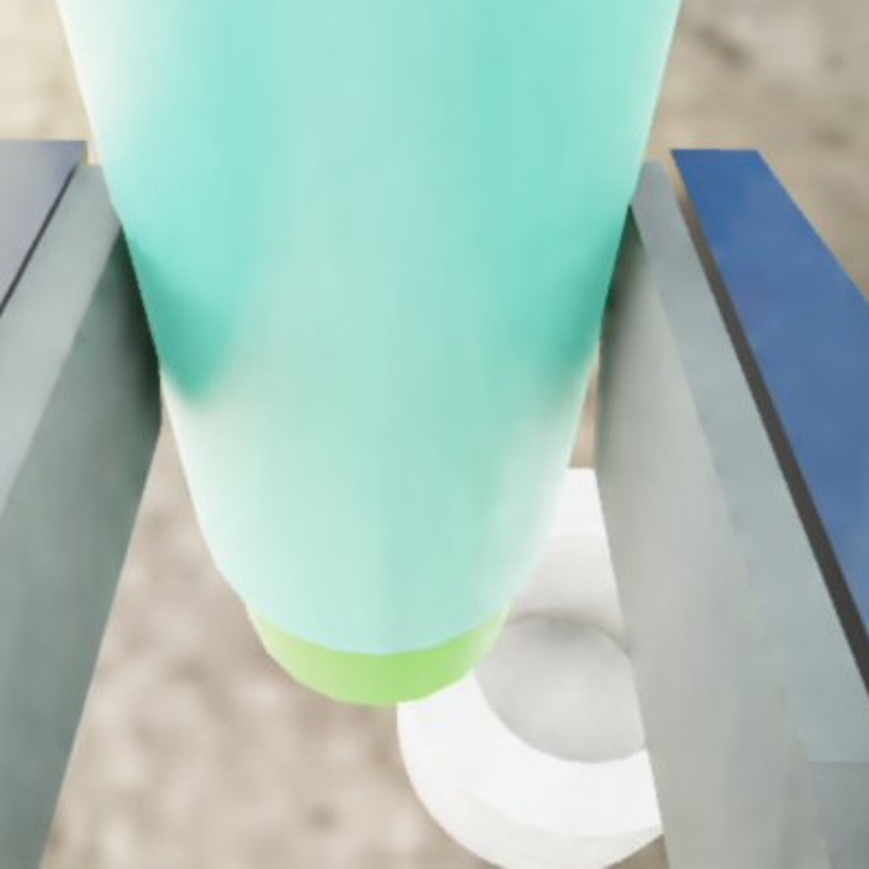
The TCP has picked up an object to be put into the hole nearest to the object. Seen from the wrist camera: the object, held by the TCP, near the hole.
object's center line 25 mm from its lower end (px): (376, 436)
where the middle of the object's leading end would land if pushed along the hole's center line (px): (382, 700)
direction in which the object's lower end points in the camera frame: [0.00, 0.47, 0.88]
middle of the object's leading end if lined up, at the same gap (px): (659, 503)
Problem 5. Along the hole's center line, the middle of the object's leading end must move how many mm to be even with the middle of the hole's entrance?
Hard to tell when looking along the axis: probably 47 to 66 mm. A side view would settle it.
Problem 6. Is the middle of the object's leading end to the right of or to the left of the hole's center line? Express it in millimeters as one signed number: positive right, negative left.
-21.2
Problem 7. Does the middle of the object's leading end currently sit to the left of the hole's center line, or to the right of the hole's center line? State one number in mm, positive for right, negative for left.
-21.2
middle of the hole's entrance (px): (585, 645)
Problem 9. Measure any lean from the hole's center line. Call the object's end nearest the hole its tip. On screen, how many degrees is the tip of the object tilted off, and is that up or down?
6°, down
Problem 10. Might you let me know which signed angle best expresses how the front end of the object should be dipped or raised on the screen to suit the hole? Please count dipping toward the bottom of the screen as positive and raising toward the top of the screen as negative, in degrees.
-6°
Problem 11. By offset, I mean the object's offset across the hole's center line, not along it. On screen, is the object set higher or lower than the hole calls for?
lower
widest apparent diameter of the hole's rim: 237 px
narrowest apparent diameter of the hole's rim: 225 px
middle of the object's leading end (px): (378, 577)
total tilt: 6°
